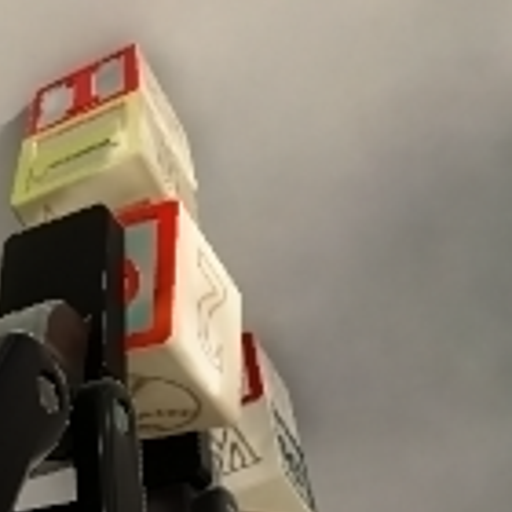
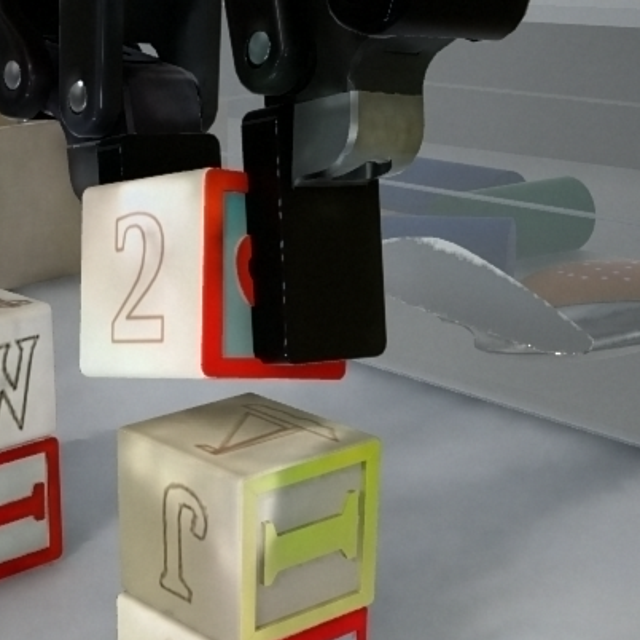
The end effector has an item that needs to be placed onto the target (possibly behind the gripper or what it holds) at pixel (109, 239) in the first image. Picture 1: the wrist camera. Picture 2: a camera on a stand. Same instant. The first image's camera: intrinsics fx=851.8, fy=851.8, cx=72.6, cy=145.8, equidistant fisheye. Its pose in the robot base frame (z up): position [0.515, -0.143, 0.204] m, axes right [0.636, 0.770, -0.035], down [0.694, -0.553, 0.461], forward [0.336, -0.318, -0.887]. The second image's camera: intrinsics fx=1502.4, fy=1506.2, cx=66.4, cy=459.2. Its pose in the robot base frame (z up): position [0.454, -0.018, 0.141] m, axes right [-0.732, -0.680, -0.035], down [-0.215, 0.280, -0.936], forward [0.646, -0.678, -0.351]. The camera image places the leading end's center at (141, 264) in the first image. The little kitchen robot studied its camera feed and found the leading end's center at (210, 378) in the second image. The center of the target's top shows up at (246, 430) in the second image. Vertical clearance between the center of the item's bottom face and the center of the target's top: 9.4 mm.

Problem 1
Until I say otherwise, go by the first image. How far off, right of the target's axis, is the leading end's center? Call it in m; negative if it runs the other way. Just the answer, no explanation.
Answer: 0.006
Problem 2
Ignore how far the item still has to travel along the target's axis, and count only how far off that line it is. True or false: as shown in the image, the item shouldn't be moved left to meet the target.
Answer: False
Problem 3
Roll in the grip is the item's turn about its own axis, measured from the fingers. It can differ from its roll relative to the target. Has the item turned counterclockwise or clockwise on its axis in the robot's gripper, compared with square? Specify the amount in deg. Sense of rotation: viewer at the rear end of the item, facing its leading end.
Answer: Clockwise, 1°
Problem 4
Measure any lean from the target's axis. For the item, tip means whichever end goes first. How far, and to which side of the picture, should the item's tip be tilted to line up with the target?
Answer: 6° to the left
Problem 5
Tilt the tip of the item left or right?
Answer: Left
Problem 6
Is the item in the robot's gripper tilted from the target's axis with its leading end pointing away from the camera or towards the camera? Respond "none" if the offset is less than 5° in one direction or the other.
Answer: Towards
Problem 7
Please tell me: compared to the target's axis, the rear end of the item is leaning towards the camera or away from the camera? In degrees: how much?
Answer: Away, 17°
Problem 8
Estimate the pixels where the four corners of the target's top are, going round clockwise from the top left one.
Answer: (7, 207), (144, 148), (207, 268), (79, 318)
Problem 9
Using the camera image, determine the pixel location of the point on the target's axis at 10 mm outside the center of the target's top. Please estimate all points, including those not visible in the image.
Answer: (109, 267)
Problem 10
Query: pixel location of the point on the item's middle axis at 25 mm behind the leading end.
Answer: (130, 375)
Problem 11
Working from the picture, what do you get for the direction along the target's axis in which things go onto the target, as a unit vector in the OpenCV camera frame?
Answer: [0.03, -0.46, 0.89]
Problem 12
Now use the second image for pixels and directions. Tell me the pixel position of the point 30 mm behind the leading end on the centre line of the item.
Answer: (214, 186)
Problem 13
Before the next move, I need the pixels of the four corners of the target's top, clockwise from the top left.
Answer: (113, 426), (252, 389), (384, 435), (240, 480)
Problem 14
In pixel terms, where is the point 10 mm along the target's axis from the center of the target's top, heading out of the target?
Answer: (247, 371)
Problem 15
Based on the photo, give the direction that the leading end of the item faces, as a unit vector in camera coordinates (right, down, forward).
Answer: [-0.02, 1.00, 0.05]
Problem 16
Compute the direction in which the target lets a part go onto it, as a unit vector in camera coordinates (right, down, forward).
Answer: [0.04, 0.94, 0.35]
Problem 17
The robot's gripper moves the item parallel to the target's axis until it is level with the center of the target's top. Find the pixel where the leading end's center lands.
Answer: (210, 434)
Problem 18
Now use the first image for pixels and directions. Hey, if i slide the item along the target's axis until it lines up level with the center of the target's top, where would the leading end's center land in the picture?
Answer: (139, 237)
